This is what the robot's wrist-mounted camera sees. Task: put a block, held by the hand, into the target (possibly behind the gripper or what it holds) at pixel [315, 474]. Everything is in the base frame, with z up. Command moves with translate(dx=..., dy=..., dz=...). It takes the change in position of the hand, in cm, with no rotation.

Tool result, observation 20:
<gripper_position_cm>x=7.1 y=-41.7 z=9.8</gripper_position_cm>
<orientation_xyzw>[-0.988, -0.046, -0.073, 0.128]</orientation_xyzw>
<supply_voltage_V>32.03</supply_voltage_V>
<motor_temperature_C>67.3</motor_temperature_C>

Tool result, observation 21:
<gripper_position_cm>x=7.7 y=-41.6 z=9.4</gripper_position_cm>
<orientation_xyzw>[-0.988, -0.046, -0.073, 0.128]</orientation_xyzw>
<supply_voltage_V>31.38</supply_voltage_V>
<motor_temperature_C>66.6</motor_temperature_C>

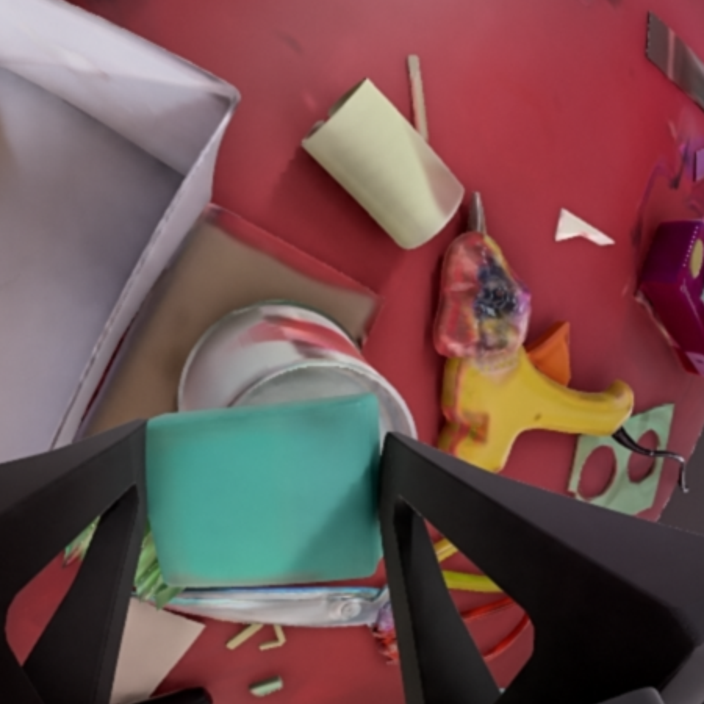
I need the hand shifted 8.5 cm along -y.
translate(dx=0.0, dy=-8.5, dz=0.0)

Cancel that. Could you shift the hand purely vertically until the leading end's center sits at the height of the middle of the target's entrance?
translate(dx=0.0, dy=0.0, dz=-0.7)

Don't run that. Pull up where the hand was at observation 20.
x=7.1 y=-41.7 z=9.8
